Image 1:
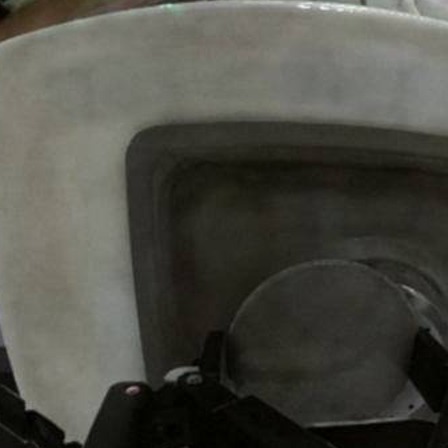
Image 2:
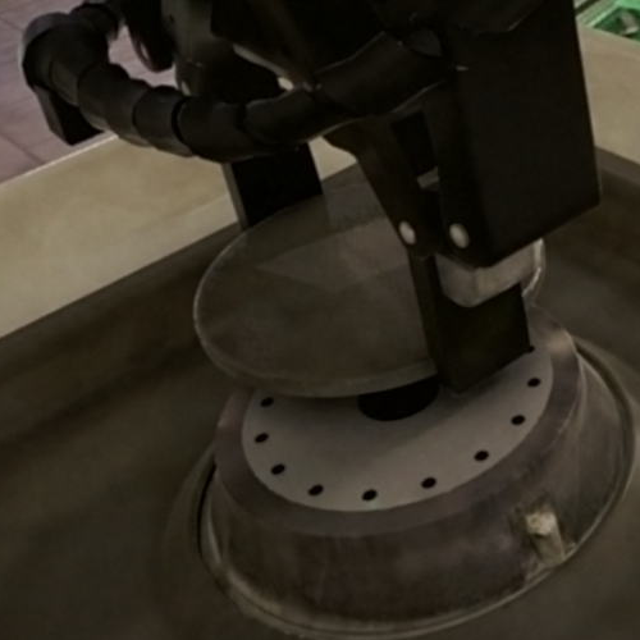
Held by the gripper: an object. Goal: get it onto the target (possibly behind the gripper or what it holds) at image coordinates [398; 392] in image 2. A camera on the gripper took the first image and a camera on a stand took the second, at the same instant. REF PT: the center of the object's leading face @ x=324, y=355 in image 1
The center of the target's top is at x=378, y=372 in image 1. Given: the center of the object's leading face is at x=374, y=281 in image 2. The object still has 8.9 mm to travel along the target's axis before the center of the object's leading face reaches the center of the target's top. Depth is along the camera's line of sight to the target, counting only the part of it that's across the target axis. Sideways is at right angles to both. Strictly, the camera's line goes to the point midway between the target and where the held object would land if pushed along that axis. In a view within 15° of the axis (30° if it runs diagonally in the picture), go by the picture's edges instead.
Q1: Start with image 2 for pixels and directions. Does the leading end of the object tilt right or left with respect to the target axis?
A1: left
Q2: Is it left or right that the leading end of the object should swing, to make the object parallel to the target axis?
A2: right
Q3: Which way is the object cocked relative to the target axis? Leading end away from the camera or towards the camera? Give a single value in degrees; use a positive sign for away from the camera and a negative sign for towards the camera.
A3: 1.1
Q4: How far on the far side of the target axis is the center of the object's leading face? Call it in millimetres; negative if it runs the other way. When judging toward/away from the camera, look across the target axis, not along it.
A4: 31.7
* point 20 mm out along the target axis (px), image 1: x=391, y=396
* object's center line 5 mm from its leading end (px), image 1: x=327, y=360
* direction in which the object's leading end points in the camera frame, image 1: [-0.04, -0.36, 0.93]
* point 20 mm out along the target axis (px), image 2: x=377, y=320
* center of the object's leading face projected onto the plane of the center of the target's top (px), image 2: x=383, y=311
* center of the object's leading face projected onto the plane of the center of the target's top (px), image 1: x=321, y=345
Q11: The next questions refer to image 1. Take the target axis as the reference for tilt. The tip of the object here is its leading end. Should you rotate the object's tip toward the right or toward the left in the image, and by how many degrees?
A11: Toward the right, 2.2°
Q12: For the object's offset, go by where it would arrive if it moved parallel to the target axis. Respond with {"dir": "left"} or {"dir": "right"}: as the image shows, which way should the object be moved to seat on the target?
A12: {"dir": "right"}
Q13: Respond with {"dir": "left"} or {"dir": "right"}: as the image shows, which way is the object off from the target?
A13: {"dir": "left"}
